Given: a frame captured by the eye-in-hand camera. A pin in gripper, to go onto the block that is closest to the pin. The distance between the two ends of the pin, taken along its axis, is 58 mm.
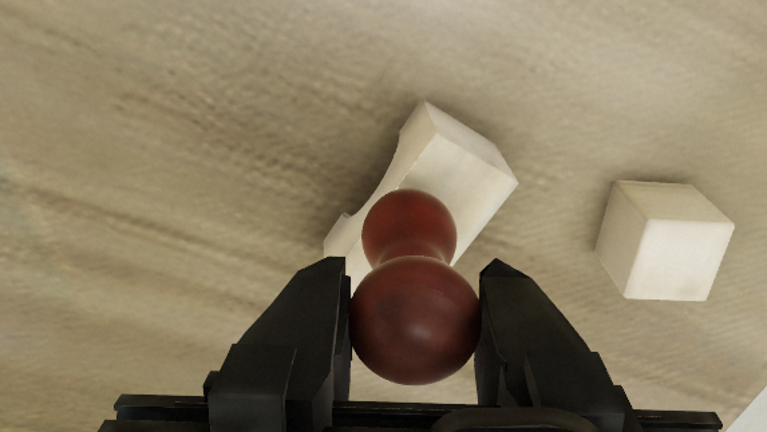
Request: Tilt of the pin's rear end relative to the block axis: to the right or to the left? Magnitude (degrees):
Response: left, 4°

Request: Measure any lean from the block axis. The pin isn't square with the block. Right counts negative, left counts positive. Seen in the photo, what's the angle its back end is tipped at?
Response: 4°

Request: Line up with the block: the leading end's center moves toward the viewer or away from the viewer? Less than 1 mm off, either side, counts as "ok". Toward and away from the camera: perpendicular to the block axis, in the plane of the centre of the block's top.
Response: away

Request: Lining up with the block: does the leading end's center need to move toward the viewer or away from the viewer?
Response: away

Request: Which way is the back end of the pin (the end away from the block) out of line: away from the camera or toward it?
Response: Toward it

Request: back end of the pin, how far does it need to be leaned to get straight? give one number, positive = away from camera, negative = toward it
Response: +6°

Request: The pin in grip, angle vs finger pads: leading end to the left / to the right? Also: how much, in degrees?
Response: left, 1°

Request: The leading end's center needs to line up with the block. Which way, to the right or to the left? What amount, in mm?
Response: right, 2 mm
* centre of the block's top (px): [418, 239]
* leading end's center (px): [408, 225]
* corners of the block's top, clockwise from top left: [436, 132], [520, 183], [402, 330], [321, 291]
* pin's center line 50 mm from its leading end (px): [414, 328]
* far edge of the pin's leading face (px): [416, 262]
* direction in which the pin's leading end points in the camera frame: [0.00, -0.37, 0.93]
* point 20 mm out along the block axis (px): [427, 277]
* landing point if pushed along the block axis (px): [405, 212]
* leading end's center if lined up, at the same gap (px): [421, 252]
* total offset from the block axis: 10 mm
